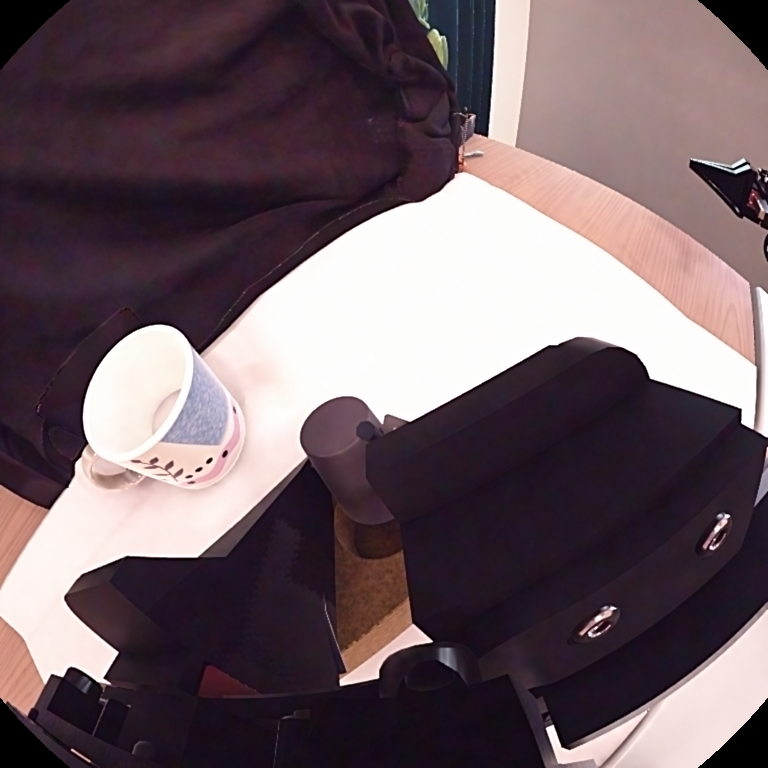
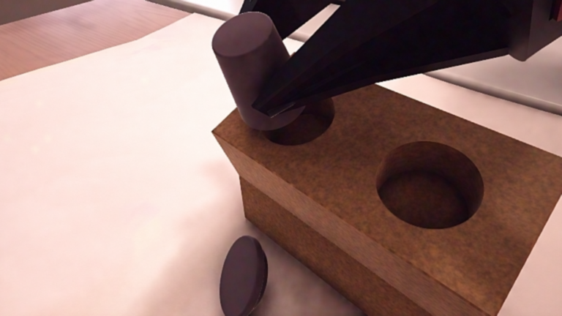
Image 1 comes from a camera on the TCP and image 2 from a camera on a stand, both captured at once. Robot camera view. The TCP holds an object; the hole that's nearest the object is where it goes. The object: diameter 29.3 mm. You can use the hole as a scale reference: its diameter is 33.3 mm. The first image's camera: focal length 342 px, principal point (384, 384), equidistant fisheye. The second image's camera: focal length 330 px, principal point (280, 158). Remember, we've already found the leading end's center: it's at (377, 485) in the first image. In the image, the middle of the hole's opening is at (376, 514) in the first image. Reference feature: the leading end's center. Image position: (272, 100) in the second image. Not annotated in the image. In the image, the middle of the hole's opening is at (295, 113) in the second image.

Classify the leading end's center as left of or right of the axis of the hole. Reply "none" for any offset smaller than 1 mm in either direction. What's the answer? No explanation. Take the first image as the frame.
Right
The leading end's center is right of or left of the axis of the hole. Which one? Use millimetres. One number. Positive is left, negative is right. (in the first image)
-3
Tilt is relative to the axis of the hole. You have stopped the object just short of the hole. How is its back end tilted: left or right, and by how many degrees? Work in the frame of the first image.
Left, 2.3°
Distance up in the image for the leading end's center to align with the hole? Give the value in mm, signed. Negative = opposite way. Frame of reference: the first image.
-8
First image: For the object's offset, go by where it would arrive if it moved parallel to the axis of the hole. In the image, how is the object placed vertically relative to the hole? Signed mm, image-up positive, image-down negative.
+8 mm
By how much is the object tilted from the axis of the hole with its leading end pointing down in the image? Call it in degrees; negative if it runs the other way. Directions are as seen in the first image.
3.9
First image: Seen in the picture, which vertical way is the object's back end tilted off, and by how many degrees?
Up, 3.9°
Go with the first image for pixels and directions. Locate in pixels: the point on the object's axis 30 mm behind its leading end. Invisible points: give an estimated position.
(340, 434)
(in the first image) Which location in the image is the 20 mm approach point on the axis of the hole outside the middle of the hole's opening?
(355, 491)
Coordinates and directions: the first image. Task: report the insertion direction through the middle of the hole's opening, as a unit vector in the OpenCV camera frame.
[0.30, 0.65, 0.70]
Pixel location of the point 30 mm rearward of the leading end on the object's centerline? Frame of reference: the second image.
(246, 44)
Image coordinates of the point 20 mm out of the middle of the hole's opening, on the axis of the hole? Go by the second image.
(285, 78)
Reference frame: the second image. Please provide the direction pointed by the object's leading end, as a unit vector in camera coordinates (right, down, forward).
[0.28, 0.49, 0.82]
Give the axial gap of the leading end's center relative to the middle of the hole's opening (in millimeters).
8 mm
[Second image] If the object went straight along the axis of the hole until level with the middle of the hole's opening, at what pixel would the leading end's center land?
(277, 113)
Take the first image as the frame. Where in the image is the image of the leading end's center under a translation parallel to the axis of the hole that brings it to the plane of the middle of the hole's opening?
(384, 494)
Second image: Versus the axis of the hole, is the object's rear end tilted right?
No
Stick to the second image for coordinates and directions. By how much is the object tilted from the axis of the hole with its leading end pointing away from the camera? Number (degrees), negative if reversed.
2.0
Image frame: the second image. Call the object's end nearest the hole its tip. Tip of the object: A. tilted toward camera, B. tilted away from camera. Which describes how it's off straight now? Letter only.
B
